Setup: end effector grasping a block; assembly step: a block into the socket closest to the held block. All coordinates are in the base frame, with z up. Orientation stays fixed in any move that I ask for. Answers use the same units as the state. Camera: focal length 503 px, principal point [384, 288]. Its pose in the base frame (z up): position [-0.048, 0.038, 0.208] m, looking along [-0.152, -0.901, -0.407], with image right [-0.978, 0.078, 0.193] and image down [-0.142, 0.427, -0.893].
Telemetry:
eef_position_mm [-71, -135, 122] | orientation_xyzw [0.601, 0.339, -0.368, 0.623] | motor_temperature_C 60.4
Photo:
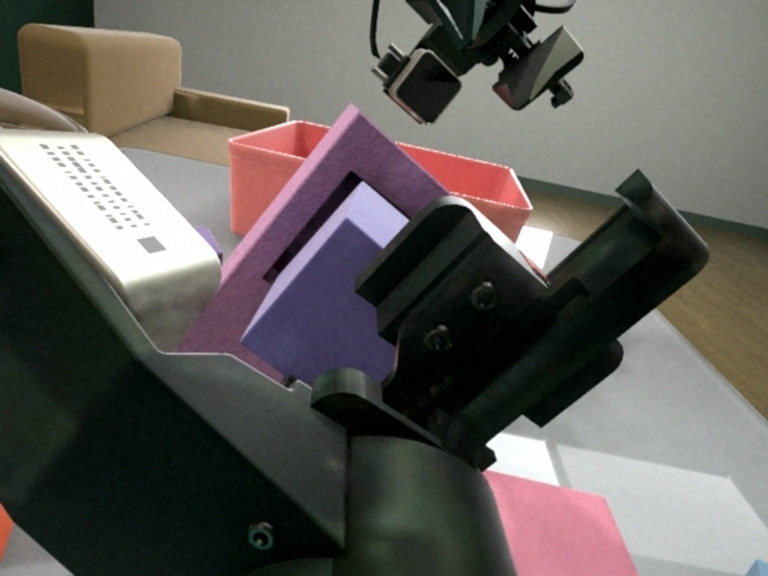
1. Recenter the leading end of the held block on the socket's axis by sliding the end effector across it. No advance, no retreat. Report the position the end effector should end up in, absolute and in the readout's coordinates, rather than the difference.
[-68, -135, 121]
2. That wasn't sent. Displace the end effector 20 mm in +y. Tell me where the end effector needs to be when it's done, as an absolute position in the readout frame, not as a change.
[-71, -115, 122]
